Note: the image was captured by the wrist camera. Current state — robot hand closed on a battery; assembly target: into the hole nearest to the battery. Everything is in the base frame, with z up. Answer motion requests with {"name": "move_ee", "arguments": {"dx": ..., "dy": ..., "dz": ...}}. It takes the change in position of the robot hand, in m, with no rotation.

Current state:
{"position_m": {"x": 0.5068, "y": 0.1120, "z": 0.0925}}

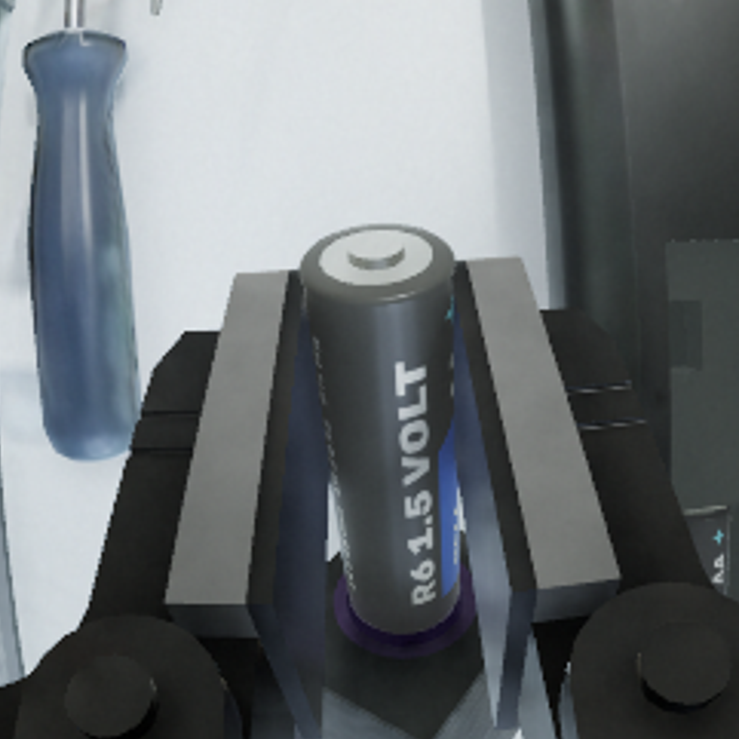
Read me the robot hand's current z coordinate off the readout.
0.0925
